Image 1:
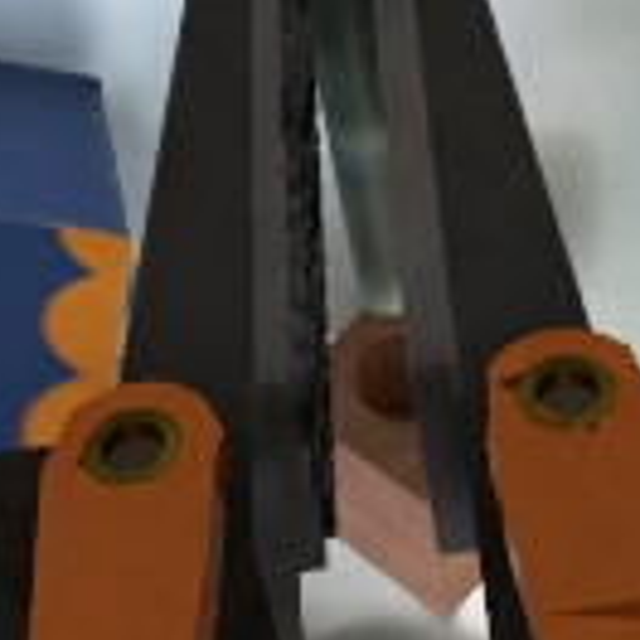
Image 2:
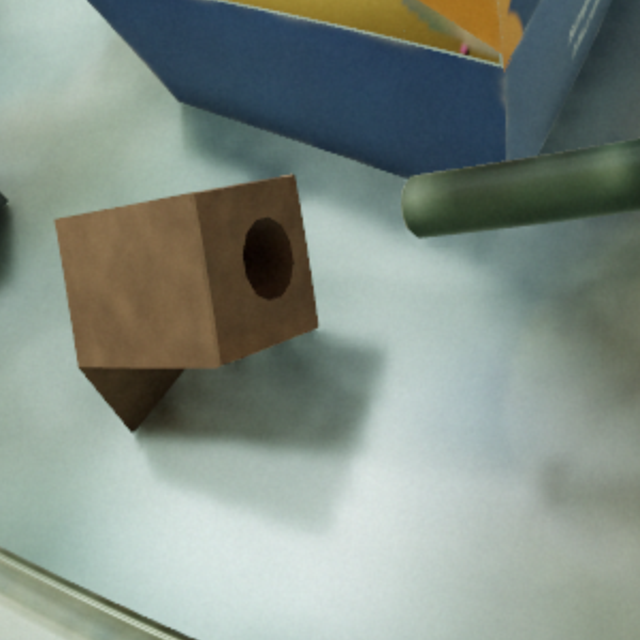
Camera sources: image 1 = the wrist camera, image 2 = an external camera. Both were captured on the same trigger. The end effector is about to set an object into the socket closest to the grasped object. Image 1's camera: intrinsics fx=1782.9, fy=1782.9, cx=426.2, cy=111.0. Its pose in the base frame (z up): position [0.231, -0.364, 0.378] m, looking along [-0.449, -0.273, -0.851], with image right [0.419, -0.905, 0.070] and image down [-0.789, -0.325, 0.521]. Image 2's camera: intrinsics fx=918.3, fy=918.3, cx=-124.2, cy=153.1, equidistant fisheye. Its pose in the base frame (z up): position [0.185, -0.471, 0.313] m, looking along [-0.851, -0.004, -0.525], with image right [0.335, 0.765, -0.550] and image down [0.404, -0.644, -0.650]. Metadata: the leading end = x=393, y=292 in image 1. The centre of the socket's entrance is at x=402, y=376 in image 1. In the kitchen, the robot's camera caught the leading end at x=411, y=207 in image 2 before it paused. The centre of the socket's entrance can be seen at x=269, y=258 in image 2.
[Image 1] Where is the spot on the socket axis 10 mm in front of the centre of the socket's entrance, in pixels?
x=397, y=334
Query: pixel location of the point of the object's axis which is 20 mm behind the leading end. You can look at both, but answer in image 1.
x=373, y=175
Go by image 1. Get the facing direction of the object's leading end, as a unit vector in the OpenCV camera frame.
[0.09, 0.69, 0.71]
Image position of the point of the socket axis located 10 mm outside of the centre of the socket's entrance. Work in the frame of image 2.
x=320, y=252
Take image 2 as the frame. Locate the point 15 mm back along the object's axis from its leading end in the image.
x=514, y=193
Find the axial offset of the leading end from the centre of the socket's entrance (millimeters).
29.6
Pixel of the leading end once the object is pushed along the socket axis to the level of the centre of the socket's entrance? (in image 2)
x=243, y=234
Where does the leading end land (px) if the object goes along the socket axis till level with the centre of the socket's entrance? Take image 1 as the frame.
x=411, y=423
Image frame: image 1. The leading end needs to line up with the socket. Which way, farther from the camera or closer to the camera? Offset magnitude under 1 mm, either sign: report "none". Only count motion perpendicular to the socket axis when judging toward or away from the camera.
Farther
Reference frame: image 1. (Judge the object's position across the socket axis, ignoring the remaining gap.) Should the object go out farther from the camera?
Yes
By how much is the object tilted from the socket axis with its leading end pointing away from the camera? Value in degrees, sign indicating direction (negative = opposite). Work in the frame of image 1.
-4
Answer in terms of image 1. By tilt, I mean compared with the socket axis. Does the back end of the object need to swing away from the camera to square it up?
No
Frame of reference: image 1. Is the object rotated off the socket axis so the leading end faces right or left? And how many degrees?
1 degree right
